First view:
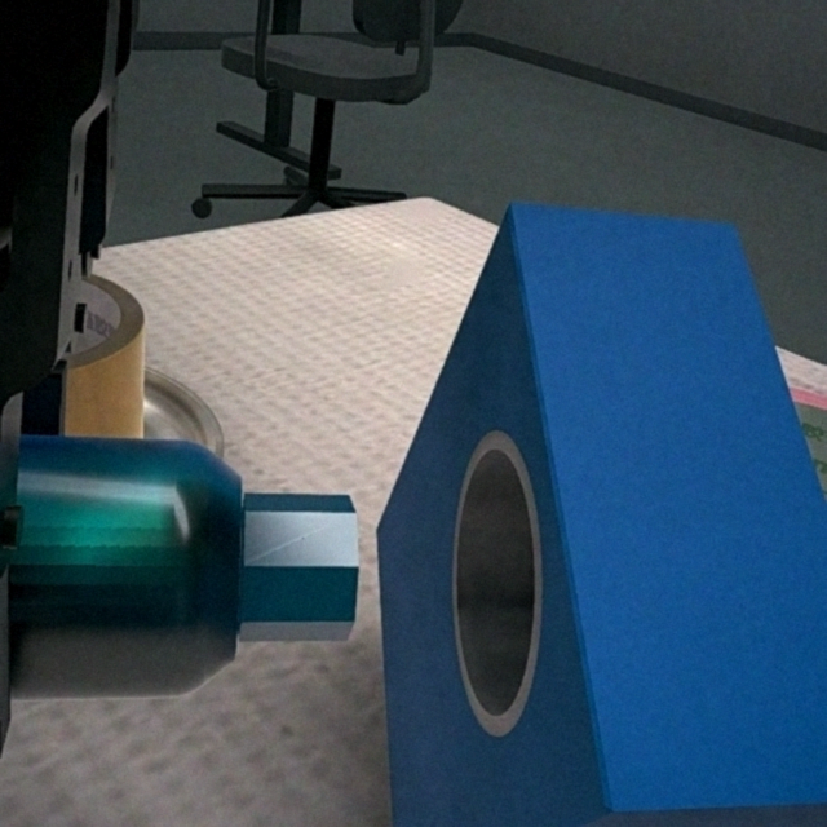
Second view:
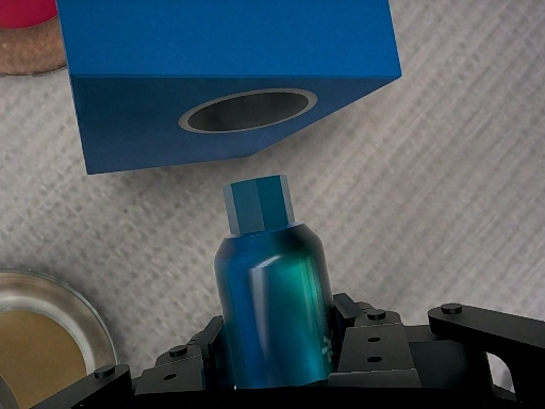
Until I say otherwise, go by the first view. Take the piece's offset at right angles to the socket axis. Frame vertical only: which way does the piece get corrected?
Toward the bottom
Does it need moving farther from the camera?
No.
